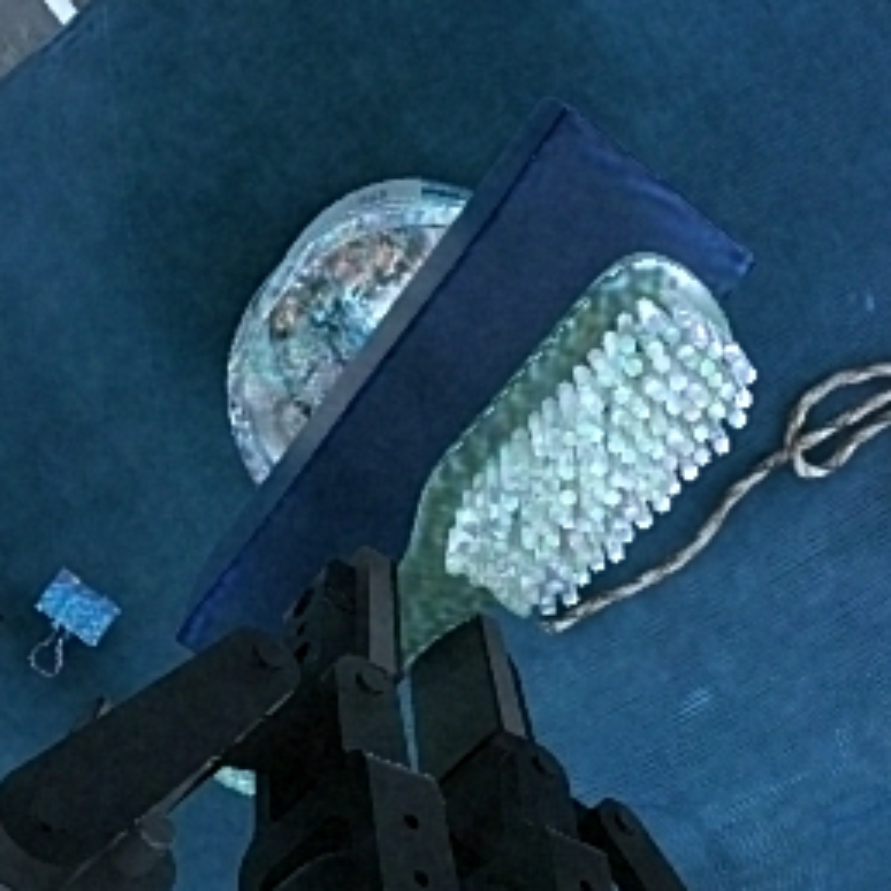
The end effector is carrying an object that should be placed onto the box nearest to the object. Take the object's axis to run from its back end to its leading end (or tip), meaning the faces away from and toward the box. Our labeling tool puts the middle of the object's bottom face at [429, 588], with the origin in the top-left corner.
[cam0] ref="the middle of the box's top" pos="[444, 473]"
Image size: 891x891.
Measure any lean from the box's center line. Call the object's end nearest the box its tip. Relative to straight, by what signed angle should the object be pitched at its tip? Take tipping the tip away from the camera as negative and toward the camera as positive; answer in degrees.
-6°

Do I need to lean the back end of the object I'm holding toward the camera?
Yes.

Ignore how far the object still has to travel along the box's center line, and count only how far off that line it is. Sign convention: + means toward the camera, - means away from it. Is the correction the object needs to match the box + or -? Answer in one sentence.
The correction is +.

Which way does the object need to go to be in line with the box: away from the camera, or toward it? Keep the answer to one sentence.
It needs to go toward the camera.

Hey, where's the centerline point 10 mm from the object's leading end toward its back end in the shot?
[427, 620]

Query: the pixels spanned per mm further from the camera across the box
4.1

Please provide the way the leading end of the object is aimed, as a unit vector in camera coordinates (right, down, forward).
[0.03, -0.42, 0.91]

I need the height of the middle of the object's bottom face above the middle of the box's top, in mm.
25 mm

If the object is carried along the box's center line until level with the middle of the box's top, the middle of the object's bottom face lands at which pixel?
[426, 527]

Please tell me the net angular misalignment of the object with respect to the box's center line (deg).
7°
